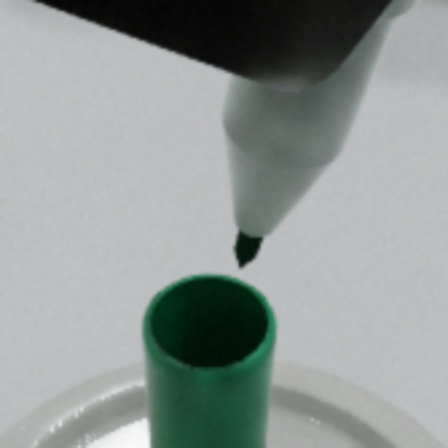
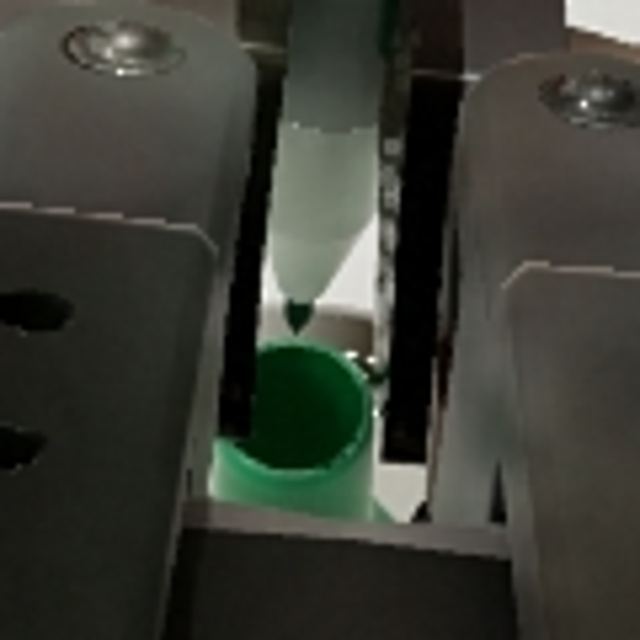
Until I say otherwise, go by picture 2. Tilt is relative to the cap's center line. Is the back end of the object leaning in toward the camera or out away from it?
away
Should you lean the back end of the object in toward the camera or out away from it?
toward
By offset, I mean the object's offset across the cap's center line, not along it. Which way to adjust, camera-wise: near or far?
Near.
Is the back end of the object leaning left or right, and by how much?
Right, 5°
